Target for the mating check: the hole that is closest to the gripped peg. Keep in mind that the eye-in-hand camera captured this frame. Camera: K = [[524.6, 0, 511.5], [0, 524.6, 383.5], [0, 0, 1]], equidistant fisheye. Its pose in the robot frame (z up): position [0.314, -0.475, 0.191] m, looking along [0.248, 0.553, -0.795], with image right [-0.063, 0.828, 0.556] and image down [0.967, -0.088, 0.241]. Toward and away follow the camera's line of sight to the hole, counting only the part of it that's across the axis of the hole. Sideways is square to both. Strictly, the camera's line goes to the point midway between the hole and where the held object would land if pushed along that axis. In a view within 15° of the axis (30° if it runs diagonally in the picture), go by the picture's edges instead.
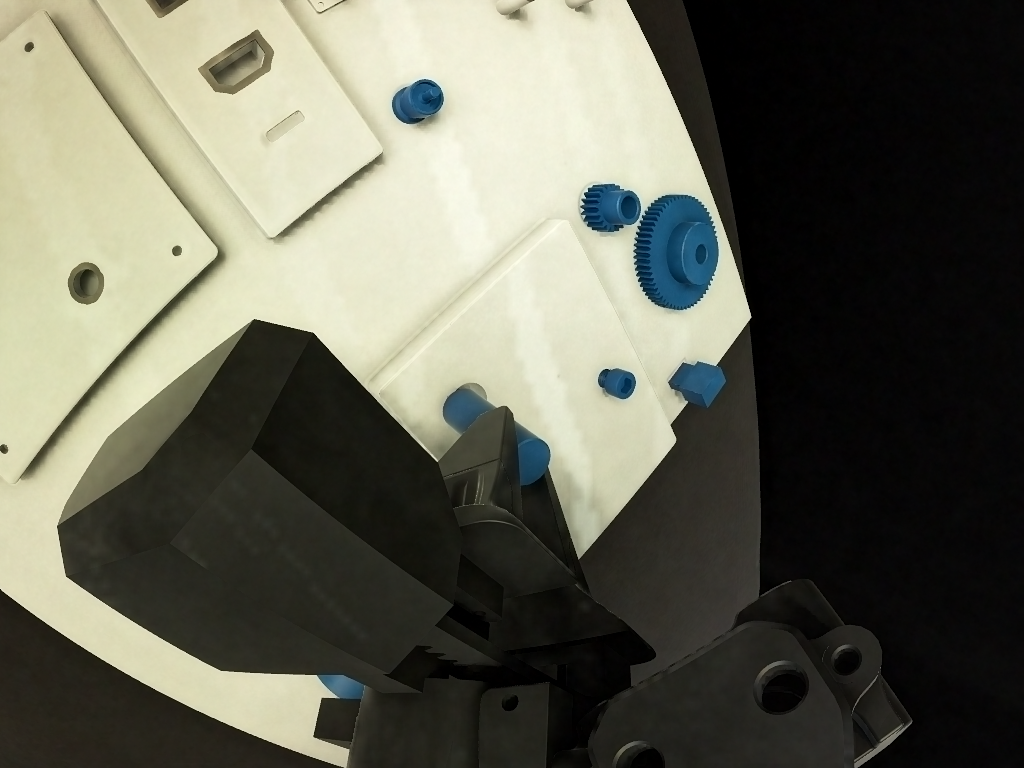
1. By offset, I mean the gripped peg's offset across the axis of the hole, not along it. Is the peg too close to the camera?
Yes.
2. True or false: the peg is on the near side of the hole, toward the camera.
True
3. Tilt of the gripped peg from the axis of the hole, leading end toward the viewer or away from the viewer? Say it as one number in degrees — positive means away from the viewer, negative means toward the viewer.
1
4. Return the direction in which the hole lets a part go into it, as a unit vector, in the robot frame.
[0.00, 0.00, -1.00]
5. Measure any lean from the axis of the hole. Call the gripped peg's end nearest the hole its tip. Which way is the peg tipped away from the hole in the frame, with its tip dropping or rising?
rising
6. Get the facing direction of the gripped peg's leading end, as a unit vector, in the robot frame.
[-0.06, 0.06, -1.00]
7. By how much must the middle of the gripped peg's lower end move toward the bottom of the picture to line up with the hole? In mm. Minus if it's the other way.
-2.9
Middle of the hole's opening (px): (469, 403)
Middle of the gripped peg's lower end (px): (461, 408)
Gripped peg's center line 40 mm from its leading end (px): (514, 451)
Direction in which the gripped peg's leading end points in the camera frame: [-0.50, -0.30, 0.81]
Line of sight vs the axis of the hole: 34°
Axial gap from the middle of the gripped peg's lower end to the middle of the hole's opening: 4.5 mm
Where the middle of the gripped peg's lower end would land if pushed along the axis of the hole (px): (456, 404)
